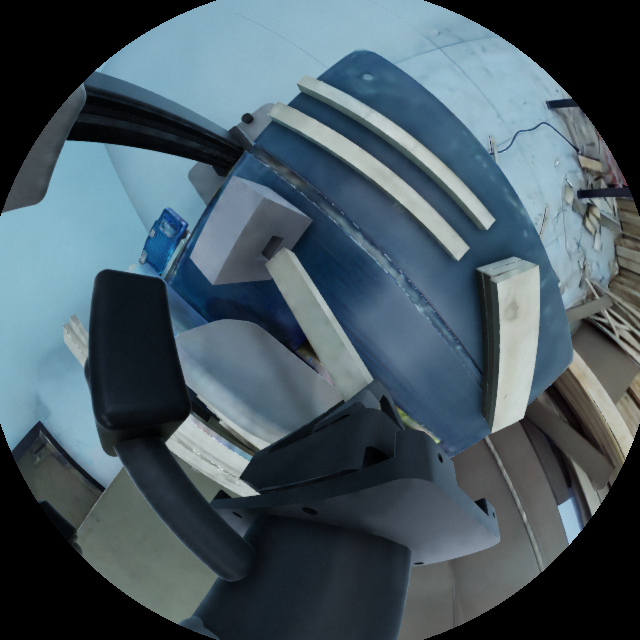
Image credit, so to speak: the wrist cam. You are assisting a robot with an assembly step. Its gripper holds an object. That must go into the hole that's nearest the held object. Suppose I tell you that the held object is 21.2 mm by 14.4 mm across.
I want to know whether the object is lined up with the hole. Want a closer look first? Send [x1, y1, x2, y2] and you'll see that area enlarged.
[240, 180, 390, 330]
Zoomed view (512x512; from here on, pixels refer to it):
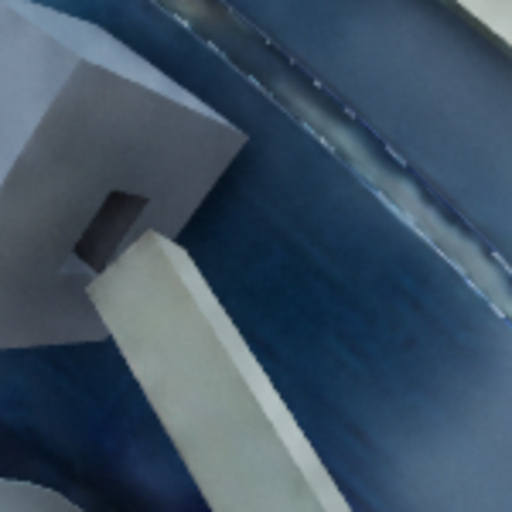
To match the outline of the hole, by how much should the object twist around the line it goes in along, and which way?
Anticlockwise, 7°.
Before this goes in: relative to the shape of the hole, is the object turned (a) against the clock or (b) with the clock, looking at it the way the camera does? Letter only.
b
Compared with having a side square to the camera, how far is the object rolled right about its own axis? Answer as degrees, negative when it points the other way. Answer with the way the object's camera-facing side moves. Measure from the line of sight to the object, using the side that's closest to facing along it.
-21
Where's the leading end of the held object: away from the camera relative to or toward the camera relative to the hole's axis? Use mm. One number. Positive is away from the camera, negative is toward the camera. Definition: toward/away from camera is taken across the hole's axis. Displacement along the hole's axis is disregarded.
-5.2
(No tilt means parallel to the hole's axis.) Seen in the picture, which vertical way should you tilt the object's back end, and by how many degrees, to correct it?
Up, 13°
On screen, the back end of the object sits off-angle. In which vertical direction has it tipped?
Down
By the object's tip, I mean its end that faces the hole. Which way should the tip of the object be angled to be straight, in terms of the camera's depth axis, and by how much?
Toward the camera, 14°
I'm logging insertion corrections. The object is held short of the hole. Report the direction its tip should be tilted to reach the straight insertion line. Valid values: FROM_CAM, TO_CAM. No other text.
TO_CAM
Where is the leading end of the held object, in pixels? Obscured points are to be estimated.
(135, 267)
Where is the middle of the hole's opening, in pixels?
(104, 234)
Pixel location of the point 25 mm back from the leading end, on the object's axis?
(179, 342)
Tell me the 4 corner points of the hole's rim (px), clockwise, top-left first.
(112, 189), (150, 198), (98, 275), (57, 273)
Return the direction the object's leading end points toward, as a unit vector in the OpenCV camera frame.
[-0.49, -0.80, 0.35]
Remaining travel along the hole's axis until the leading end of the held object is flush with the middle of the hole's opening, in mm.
15.2 mm
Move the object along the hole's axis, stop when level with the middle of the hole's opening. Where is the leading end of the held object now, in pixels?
(94, 231)
